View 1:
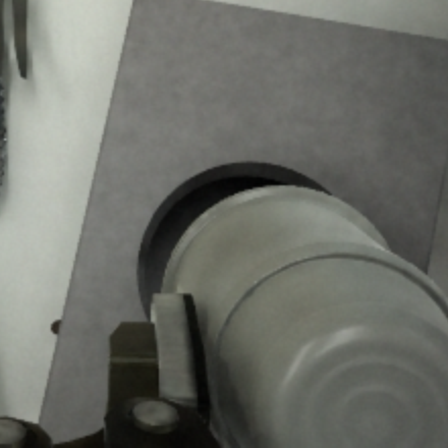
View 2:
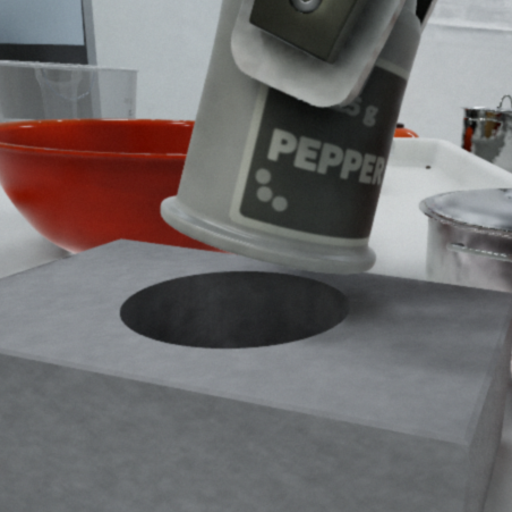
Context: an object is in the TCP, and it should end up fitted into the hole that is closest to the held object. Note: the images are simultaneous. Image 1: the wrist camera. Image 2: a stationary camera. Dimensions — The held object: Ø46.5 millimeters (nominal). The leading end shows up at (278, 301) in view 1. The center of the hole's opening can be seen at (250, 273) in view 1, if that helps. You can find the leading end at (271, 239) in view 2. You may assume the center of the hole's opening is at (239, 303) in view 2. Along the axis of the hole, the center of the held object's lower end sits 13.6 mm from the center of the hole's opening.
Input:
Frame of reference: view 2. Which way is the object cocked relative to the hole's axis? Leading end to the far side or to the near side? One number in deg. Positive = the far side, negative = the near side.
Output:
-2
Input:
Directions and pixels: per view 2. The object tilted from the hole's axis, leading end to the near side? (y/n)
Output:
yes
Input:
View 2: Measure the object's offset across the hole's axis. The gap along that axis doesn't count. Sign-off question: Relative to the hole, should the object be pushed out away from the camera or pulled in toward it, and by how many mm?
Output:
In toward the camera, 3.1 mm
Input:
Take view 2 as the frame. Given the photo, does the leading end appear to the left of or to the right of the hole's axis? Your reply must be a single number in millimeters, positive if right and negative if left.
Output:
+6.9
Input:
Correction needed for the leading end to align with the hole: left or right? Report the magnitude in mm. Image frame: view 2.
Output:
left, 6.9 mm
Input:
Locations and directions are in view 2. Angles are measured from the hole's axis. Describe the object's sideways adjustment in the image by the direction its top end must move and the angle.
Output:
Left, 14°
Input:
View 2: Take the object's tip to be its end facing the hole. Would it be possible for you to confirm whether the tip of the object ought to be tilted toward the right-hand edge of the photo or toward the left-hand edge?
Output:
It ought to be tilted toward the right-hand edge.
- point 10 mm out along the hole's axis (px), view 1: (252, 272)
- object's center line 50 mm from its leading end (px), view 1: (337, 376)
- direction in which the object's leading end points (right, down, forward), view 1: [0.09, -0.07, 0.99]
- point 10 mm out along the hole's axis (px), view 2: (238, 259)
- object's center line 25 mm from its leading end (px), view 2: (298, 125)
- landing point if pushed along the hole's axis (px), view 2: (271, 298)
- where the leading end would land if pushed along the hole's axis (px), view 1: (274, 301)
